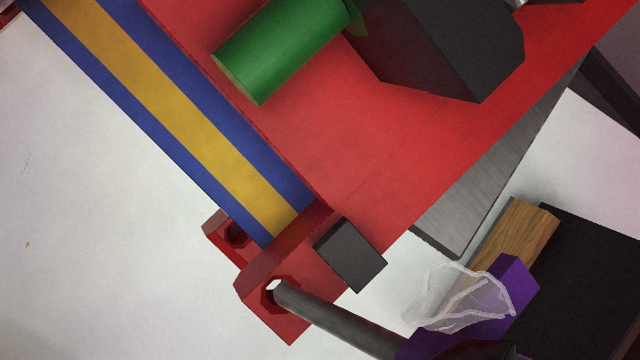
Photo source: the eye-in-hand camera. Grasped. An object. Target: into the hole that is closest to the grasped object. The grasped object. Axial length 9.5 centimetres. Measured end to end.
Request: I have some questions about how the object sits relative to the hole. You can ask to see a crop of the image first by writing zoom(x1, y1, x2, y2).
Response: zoom(200, 230, 330, 360)
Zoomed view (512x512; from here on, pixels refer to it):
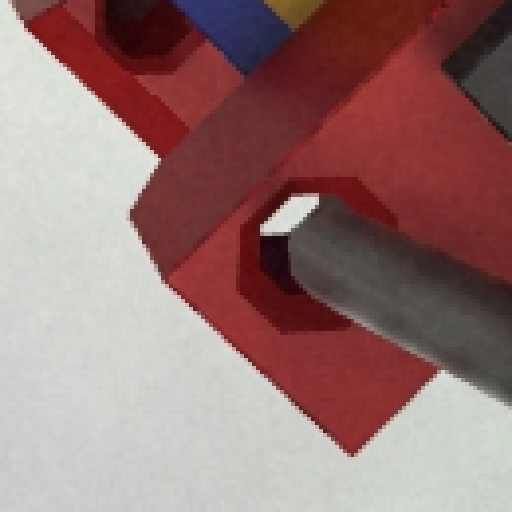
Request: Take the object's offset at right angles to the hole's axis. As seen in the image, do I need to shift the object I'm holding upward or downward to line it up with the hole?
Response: downward
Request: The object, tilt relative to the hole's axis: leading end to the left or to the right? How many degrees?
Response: left, 10 degrees
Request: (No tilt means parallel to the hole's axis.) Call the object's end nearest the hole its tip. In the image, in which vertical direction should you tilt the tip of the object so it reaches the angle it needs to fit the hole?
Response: Up
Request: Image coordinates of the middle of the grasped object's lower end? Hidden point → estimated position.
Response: (302, 238)
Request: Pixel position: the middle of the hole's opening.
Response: (318, 255)
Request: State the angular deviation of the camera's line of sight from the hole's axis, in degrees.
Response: 26 degrees
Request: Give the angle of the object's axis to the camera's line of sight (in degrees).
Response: 27 degrees
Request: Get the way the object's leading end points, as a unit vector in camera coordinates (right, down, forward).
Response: [-0.46, -0.07, 0.88]
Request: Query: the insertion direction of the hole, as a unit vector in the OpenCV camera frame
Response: [-0.30, -0.21, 0.93]
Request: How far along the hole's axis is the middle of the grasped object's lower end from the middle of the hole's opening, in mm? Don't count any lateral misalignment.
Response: 2 mm
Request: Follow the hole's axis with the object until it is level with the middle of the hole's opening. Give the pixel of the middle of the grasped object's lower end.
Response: (296, 228)
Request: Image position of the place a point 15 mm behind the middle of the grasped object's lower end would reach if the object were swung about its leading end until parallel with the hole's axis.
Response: (360, 321)
